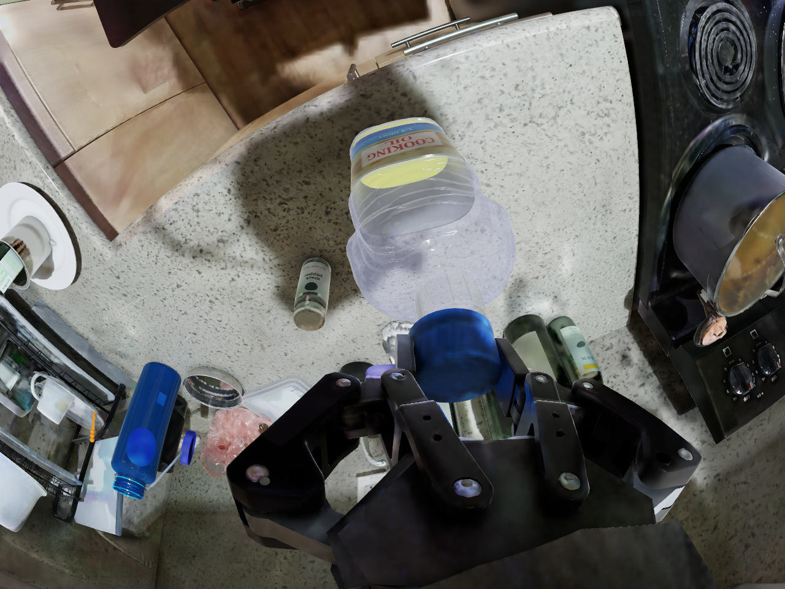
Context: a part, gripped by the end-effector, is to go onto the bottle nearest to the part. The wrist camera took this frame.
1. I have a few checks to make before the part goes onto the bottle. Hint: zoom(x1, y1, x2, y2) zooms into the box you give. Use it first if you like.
zoom(380, 260, 520, 400)
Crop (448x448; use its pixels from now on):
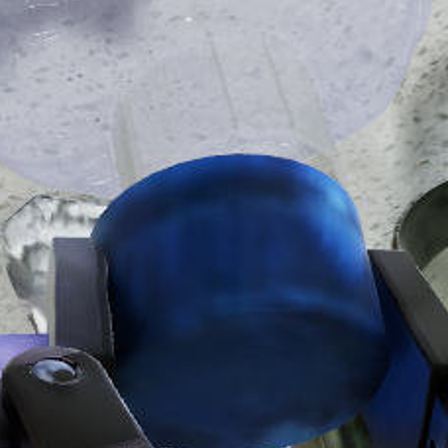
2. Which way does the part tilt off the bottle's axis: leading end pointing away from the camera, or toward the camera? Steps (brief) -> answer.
If it were straight, the part would be seen about 50° from end-on
It's seen about 54° from end-on
Its back end leans 54 - 50 = 4° away from the camera, so its leading end points toward the camera
So: toward
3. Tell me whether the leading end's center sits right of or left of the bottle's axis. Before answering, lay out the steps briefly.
Leading end at (223, 240), bottle at (240, 211)
Gap along the axis ≈ 8.1 mm
Pushed straight on, it lands at (213, 201)
Its miss has a component of 23.4 px left
Scale that way ≈ 6.33 px/mm
Offset = 23.4 / 6.33 = 3.7 mm
So: left
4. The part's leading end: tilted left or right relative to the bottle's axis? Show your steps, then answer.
Leading end at (223, 240)
20 mm back along its center line: (238, 353)
If it were straight, that would be at (249, 346)
The difference has a component of 12.1 px left
At about 7.11 px/mm, that's 12.1 / 7.11 = 1.7 mm
Its back end leans asin(1.7 / 20) = 5° that way, so its leading end points right
So: right
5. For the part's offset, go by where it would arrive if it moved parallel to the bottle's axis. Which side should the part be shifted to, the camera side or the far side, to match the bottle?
The far side, 3.9 mm.
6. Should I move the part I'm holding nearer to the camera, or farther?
I should move it farther.
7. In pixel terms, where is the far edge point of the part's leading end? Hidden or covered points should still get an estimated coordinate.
(243, 311)
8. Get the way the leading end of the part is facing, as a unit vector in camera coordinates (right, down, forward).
[-0.01, -0.73, 0.69]
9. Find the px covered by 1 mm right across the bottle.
6.3
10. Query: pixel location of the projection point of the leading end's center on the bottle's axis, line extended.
(250, 249)
